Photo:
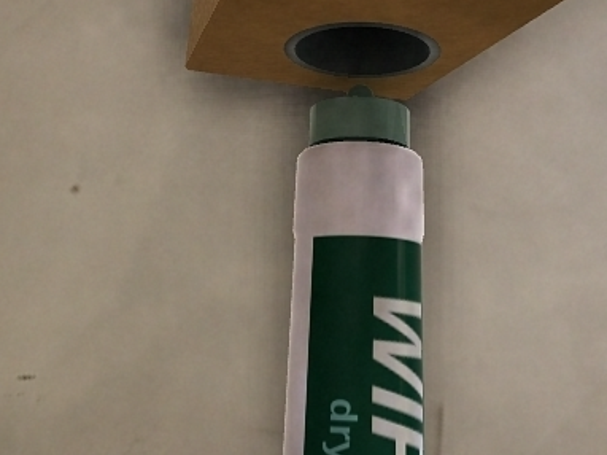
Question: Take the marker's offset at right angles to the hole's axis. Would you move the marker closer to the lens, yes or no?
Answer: Yes
